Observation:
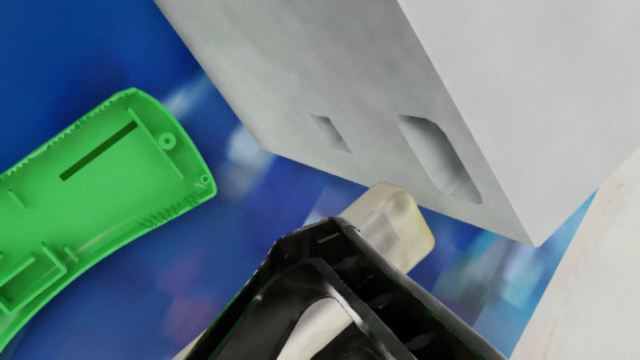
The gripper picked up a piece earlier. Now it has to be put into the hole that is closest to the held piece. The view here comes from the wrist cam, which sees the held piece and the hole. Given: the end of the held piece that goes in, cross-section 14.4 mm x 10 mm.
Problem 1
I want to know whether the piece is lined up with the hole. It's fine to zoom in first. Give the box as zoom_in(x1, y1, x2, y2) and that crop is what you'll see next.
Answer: zoom_in(320, 60, 550, 290)
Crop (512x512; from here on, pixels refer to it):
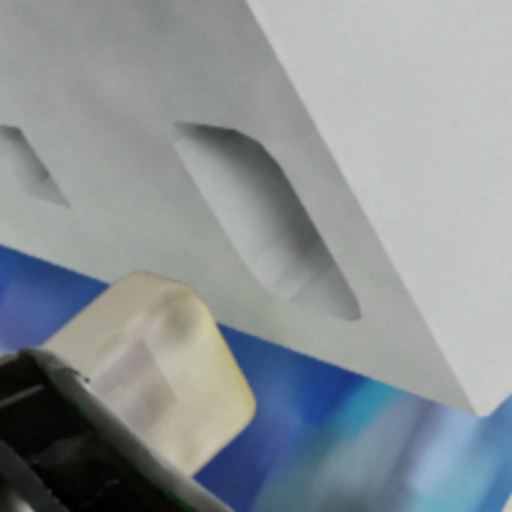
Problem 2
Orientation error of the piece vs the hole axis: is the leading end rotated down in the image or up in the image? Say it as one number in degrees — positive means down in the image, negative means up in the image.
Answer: 1
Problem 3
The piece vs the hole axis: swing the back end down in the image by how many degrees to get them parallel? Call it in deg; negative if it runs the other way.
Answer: 1
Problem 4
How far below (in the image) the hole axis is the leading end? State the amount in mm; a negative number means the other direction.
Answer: 3.3
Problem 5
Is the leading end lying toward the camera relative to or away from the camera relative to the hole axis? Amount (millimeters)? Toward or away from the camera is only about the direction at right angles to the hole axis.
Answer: 8.4 mm away
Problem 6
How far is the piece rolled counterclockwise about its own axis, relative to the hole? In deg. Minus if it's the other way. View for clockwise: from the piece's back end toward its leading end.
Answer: -3
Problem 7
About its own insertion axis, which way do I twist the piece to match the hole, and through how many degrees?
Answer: Counterclockwise, through 3 degrees.
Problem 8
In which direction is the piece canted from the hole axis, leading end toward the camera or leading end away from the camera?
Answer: Away
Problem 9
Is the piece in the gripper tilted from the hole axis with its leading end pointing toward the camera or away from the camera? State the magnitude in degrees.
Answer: 3° away
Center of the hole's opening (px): [262, 221]
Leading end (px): [202, 333]
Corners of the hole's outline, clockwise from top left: [155, 117], [261, 133], [374, 329], [263, 294]
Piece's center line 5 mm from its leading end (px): [159, 372]
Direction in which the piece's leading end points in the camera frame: [0.73, -0.61, 0.29]
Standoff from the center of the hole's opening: 7.1 mm
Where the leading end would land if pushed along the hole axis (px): [263, 277]
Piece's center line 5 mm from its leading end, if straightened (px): [158, 373]
